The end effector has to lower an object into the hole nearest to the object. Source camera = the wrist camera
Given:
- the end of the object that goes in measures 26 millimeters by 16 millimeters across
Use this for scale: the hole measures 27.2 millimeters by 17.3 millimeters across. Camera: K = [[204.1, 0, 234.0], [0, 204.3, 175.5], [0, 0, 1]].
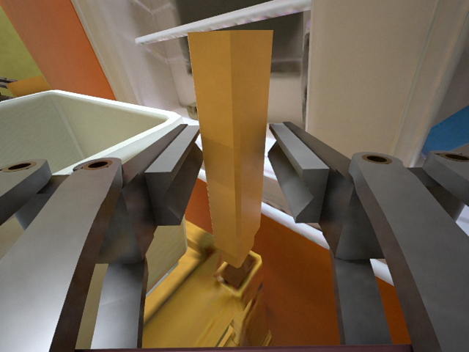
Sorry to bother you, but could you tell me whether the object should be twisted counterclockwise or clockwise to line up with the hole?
Clockwise
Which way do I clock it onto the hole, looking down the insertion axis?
Clockwise
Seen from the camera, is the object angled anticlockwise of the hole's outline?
Yes
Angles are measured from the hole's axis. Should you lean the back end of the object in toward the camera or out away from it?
away
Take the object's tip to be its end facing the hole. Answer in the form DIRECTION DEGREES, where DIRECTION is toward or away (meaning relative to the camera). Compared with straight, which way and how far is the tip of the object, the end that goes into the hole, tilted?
away 2.1
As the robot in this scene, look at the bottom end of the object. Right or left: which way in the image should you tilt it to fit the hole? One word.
right
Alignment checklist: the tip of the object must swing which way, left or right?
right
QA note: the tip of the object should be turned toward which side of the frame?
Right
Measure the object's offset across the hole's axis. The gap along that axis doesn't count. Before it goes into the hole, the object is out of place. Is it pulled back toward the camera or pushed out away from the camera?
Pushed out
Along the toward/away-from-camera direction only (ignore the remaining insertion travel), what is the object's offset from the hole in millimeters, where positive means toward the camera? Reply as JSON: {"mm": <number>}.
{"mm": -5.2}
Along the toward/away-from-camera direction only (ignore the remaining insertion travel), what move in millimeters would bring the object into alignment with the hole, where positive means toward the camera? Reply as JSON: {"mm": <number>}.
{"mm": 5.2}
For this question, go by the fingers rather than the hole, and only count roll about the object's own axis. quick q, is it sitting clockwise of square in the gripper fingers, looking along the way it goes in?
yes
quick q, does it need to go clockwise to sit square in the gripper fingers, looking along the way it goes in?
no
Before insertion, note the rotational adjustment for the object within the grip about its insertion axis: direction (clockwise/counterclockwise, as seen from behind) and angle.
Counterclockwise, 30.8°
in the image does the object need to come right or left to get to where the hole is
left
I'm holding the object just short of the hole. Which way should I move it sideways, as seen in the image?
Left.
